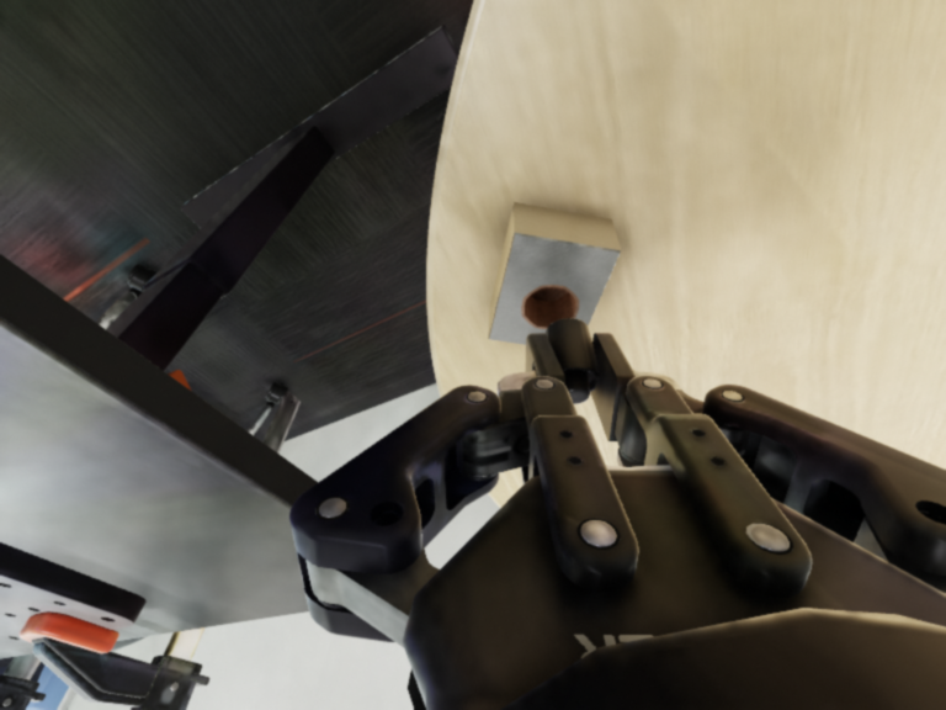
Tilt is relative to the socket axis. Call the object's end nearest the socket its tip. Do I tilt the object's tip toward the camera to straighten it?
No.
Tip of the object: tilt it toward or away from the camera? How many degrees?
Away, 9°
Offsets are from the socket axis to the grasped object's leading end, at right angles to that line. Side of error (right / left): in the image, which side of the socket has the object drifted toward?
Right
